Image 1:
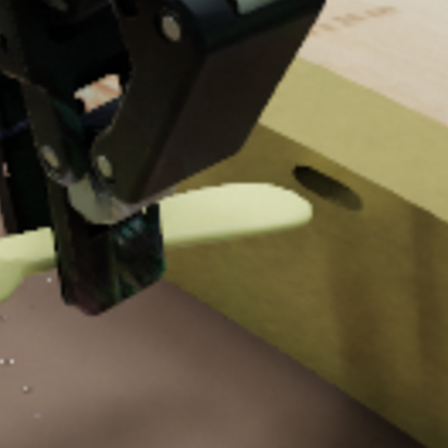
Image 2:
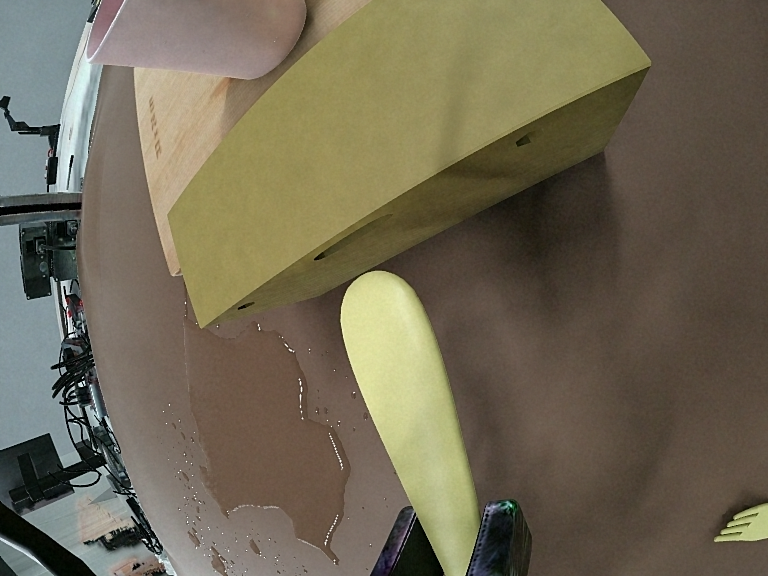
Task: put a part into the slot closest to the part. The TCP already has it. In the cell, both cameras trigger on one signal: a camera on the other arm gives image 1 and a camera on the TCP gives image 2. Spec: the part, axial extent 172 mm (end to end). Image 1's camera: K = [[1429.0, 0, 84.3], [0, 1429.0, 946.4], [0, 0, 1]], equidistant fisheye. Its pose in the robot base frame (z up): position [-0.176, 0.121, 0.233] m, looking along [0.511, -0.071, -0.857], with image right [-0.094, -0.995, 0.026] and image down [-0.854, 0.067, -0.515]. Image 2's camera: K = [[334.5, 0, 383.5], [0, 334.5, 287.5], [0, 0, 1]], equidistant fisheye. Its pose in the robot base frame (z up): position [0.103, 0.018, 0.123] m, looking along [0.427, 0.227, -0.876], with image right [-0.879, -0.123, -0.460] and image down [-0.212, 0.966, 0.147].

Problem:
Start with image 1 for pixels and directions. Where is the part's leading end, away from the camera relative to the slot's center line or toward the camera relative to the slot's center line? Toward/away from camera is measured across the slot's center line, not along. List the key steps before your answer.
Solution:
Image 1: leading end at (298,200), slot at (327,187)
Image 2: leading end at (364,274), slot at (350,238)
Let g be the gap along the axis, d the offset away from image 1's camera, and s the offset downward in image 1
s ≈ 0.6 mm
In image 1 it looks 8.1 mm out along the axis: 0.72 g + 0.69 d = 8.1
In image 2 it looks 9.0 mm out along the axis: 0.97 g + 0.22 d + 0.08 s = 9.0
Solving: g = 8.6 mm, d = 2.8 mm
So: away

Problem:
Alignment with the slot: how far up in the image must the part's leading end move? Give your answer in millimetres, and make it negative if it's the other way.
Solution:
0.6

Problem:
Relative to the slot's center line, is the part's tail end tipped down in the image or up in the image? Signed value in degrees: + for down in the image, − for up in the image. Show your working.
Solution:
Leading end at (298,200)
50 mm back along its center line: (152,226)
If it were straight, that would be at (149,257)
The difference has a component of 27.8 px up in the image
At about 4.24 px/mm, that's 27.8 / 4.24 = 6.6 mm
Its tail end leans asin(6.6 / 50) = 8° that way, so its leading end points down in the image
So: -8

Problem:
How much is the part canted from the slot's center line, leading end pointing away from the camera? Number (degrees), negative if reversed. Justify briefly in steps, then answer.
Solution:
Leading end at (298,200)
50 mm back along its center line: (152,226)
If it were straight, that would be at (149,257)
The difference has a component of 12.7 px toward the camera
At about 2.6 px/mm, that's 12.7 / 2.6 = 4.9 mm
Its tail end leans asin(4.9 / 50) = 6° that way, so its leading end points away from the camera
So: 6
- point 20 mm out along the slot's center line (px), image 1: (272,207)
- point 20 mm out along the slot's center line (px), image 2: (385,318)
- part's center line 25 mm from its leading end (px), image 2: (398,377)
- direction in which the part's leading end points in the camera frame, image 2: [-0.31, -0.93, 0.20]
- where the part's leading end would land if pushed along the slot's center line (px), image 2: (350,241)
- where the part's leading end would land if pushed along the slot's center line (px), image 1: (321,192)
